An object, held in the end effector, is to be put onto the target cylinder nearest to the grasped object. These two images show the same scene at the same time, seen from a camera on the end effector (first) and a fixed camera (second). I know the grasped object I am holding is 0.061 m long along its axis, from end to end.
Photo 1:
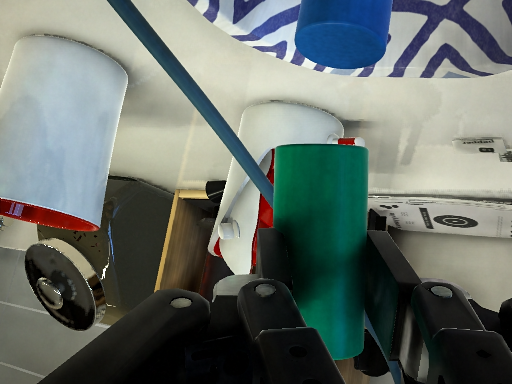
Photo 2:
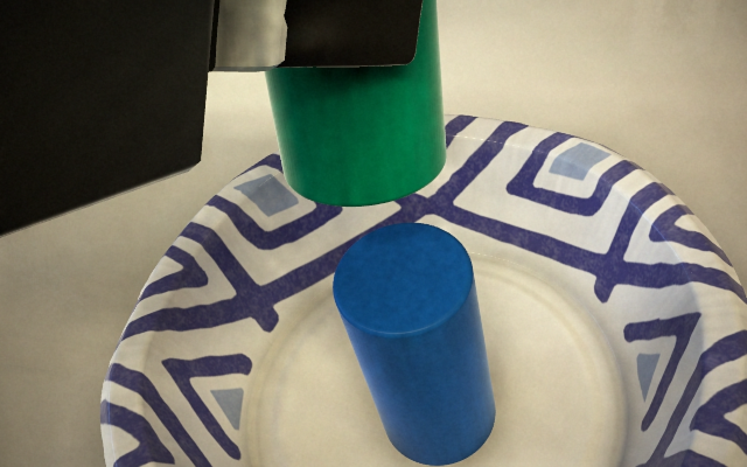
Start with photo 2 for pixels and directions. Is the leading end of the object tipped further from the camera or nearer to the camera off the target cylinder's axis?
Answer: nearer

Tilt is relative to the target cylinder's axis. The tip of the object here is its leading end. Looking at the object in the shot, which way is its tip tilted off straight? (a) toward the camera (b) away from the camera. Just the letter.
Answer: a

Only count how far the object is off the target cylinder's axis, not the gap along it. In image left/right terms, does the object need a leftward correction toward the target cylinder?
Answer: No

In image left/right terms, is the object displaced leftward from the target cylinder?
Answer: Yes

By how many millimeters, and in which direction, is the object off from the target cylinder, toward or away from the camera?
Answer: 1.4 mm toward the camera

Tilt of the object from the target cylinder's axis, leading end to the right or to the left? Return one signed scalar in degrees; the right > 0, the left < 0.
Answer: -7

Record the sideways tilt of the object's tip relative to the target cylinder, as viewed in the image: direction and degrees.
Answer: Left, 7°
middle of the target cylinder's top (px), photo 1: [338, 49]
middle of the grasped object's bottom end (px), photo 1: [321, 147]
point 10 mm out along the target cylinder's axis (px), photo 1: [334, 77]
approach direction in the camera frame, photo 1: [0.18, -0.96, 0.23]
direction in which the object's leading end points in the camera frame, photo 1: [0.03, -1.00, -0.01]
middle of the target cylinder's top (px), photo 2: [401, 274]
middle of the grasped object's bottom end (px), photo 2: [365, 165]
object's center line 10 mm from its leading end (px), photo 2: [358, 113]
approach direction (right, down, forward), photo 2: [0.18, 0.63, 0.75]
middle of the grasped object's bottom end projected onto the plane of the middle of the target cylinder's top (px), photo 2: [396, 281]
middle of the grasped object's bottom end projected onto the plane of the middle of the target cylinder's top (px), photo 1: [338, 46]

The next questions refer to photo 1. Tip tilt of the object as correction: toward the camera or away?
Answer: As correction, the tip should be tilted 14° away from the camera.

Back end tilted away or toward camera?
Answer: away
